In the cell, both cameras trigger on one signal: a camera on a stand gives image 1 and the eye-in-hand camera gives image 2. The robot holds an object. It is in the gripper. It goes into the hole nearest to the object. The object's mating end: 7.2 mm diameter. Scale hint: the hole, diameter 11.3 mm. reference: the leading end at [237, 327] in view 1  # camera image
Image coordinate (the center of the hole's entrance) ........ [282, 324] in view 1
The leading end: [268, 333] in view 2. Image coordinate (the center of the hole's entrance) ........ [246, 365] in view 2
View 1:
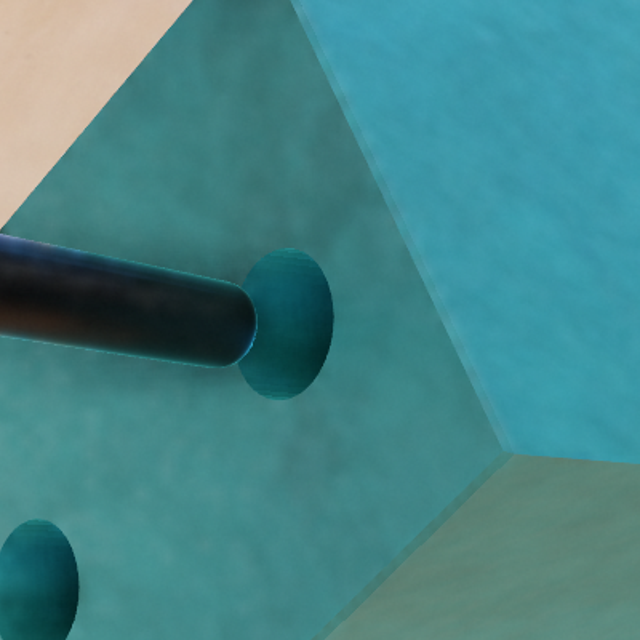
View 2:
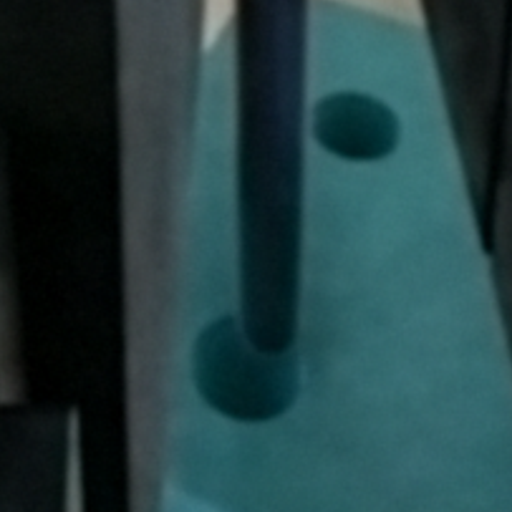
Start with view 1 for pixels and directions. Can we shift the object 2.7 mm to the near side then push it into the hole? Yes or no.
No. Tilt the object's rear end 3 deg toward the bottom of the picture, pivoting on its leading end. Then make that move, and push it straight in.
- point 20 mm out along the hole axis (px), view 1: [70, 302]
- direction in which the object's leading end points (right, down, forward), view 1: [0.74, 0.15, 0.65]
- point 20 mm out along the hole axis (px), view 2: [248, 185]
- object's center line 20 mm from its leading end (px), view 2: [270, 165]
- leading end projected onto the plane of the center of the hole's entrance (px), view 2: [268, 350]
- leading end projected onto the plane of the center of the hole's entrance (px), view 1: [257, 329]
